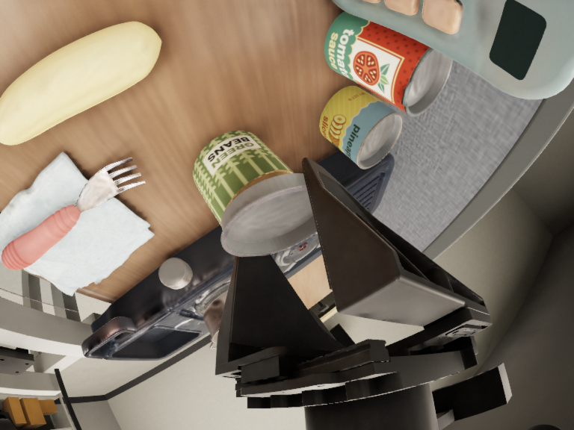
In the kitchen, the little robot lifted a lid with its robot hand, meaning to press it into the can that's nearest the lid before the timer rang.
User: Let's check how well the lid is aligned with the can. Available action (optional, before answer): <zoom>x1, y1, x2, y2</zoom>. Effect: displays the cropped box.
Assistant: <zoom>130, 30, 410, 310</zoom>
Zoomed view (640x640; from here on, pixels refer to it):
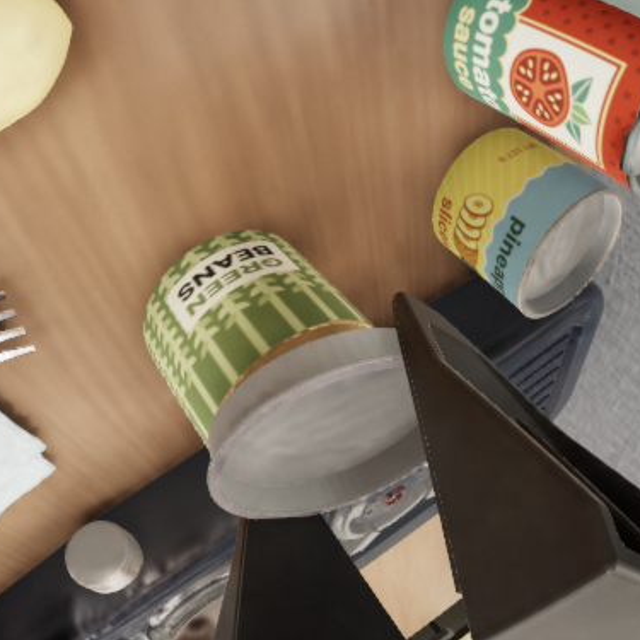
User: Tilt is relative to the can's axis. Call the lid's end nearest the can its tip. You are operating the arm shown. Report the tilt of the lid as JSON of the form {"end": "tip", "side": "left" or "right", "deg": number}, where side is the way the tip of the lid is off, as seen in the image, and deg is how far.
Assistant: {"end": "tip", "side": "right", "deg": 14}
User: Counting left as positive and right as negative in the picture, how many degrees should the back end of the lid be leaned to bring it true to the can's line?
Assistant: -14°
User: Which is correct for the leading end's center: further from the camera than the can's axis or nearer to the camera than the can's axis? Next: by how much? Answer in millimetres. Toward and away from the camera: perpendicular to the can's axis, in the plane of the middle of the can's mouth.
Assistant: Nearer, 32 mm
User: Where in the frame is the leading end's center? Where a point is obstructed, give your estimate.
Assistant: (330, 413)
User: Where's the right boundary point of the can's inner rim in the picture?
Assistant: (380, 341)
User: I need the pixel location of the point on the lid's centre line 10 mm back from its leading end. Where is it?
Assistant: (345, 449)
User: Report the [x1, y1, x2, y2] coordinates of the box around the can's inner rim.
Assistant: [214, 323, 382, 472]
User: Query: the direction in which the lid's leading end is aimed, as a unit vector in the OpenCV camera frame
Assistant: [-0.36, -0.81, 0.46]
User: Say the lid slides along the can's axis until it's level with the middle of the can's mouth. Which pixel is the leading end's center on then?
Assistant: (274, 344)
